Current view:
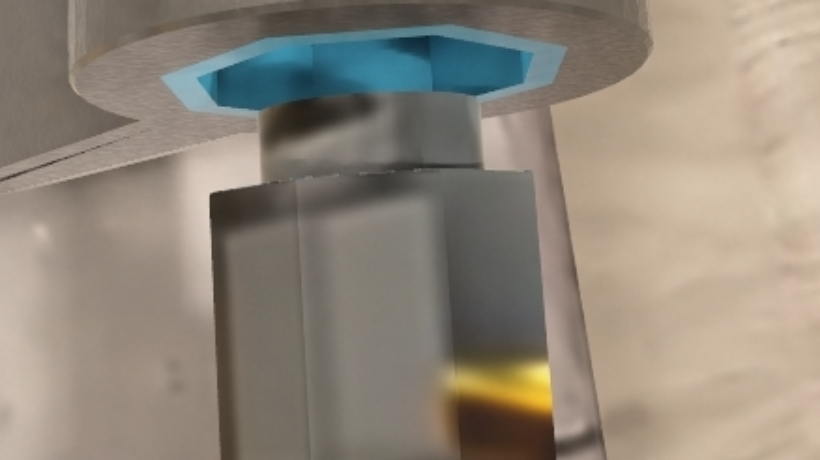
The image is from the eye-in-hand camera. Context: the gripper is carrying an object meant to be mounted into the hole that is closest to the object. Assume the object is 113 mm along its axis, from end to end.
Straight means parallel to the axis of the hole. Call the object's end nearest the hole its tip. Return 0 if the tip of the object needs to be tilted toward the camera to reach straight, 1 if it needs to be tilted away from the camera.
1
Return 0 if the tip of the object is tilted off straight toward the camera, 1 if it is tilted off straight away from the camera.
0
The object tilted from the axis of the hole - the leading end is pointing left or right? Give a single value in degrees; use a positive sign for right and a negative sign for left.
0
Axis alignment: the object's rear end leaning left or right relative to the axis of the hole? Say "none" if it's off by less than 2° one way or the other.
none
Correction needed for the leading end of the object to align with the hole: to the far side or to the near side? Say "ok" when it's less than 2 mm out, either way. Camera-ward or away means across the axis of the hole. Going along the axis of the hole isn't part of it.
ok
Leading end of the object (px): x=368, y=106
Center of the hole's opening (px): x=368, y=80
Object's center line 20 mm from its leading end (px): x=381, y=315
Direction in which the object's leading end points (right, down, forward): [-0.07, -0.99, 0.15]
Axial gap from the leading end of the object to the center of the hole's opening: 3 mm
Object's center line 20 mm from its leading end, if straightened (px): x=380, y=315
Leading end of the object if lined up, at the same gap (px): x=369, y=106
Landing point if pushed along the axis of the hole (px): x=367, y=80
